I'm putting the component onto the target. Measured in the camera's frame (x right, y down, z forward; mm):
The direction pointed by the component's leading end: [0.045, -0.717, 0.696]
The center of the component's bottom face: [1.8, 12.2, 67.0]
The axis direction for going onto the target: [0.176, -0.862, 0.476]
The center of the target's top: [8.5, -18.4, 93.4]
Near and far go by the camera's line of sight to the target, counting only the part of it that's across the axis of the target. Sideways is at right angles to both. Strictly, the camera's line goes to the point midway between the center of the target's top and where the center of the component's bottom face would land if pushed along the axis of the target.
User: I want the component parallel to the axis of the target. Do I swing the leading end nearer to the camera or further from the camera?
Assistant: Nearer

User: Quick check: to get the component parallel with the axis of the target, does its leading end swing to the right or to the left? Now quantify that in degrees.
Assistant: Right, 7 degrees

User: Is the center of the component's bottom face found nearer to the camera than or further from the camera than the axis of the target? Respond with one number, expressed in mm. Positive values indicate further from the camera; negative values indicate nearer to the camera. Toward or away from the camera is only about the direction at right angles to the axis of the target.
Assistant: -8.3
